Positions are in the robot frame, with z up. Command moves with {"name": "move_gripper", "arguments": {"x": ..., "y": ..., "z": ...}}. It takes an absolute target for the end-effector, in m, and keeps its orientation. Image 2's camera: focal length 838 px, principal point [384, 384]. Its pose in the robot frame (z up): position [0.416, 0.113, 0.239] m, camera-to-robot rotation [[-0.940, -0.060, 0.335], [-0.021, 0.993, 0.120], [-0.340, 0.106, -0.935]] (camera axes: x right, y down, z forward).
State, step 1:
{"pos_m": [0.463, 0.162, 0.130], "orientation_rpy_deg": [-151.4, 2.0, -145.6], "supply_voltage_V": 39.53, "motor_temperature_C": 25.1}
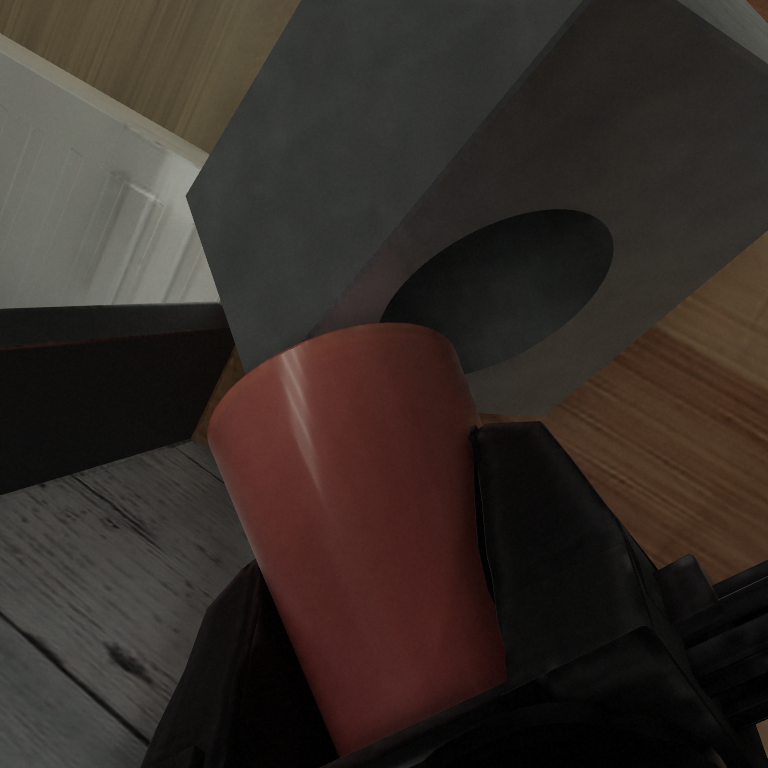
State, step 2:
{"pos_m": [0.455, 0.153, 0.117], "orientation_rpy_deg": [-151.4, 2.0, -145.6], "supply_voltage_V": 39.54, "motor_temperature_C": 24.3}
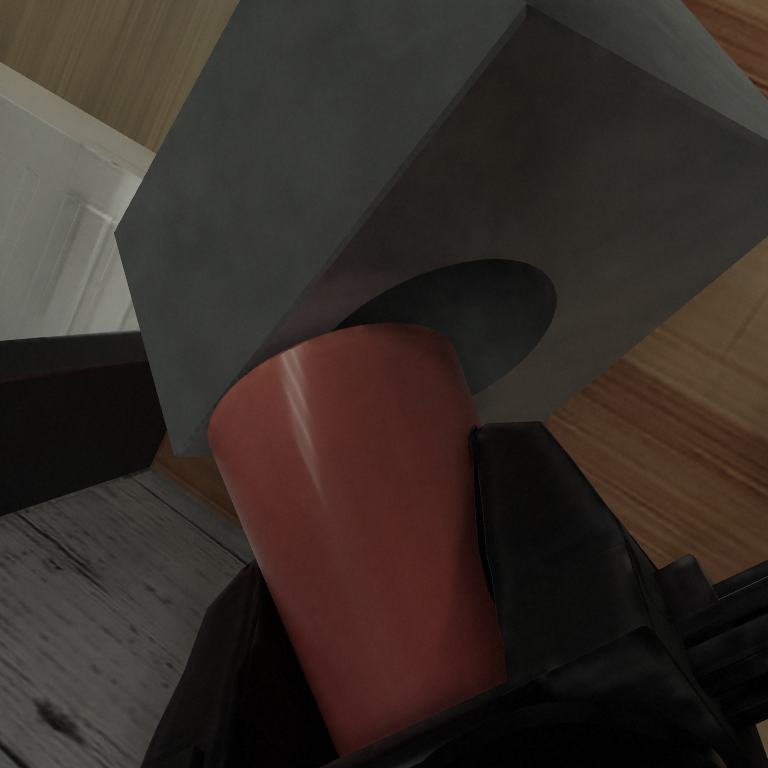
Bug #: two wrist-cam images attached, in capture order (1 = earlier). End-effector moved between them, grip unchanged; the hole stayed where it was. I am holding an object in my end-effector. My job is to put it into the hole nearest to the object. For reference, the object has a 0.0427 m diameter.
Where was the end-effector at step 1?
[0.463, 0.162, 0.130]

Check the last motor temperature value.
24.3 C

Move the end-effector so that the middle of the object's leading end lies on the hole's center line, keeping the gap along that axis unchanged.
{"name": "move_gripper", "arguments": {"x": 0.440, "y": 0.147, "z": 0.108}}

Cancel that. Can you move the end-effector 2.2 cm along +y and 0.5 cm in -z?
{"name": "move_gripper", "arguments": {"x": 0.455, "y": 0.175, "z": 0.112}}
